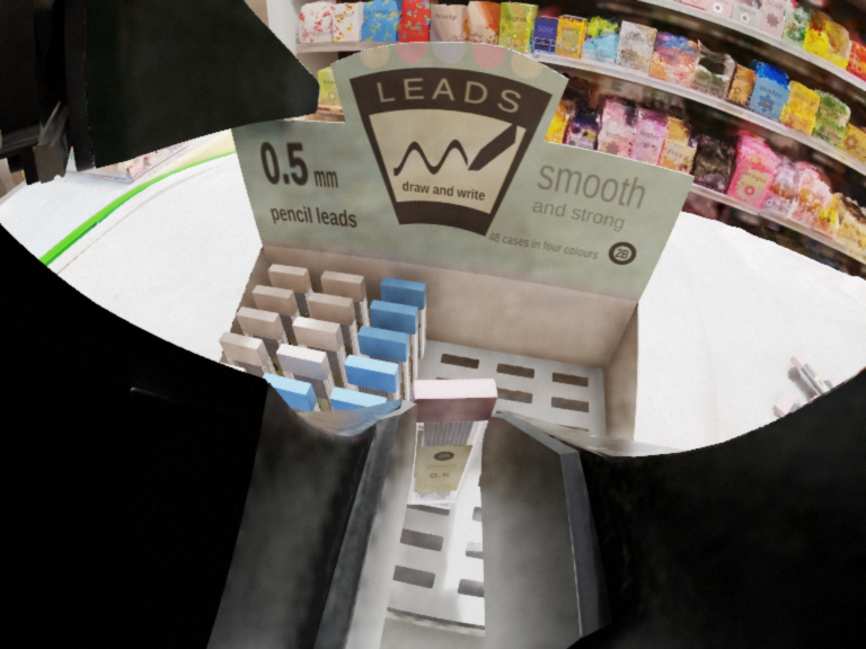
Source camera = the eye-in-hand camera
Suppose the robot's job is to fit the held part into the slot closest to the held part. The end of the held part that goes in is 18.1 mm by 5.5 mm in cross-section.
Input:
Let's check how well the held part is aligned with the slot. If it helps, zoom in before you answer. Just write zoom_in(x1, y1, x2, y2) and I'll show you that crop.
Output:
zoom_in(370, 400, 510, 540)
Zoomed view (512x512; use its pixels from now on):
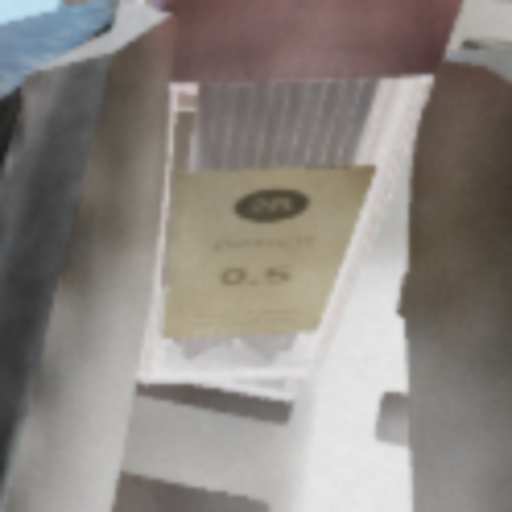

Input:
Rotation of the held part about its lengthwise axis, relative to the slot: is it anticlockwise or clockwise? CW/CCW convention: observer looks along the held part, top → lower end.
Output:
anticlockwise

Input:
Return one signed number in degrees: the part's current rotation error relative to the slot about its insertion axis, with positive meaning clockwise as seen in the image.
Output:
-16.1

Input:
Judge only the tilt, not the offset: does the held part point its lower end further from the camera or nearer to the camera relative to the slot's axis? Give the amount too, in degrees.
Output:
1.3° further

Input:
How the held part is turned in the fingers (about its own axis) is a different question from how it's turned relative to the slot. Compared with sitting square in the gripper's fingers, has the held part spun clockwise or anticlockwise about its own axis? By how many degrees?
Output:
9.4° anticlockwise

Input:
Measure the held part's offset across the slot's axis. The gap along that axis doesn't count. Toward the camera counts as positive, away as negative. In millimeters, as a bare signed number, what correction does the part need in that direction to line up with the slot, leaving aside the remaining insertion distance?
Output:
1.5

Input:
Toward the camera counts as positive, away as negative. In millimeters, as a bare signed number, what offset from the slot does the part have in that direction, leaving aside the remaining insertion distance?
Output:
-1.5

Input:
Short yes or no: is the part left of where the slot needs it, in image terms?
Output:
No

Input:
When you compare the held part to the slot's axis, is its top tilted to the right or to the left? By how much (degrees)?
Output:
3.0° right

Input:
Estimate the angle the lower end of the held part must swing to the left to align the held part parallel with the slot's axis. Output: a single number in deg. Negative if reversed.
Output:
-3.0
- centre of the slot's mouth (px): (208, 383)
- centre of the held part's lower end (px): (227, 358)
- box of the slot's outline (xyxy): [120, 343, 296, 422]
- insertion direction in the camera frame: [-0.02, 0.69, 0.72]
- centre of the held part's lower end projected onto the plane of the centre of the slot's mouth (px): (226, 369)
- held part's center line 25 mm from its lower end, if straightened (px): (232, 259)
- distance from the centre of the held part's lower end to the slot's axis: 2.4 mm
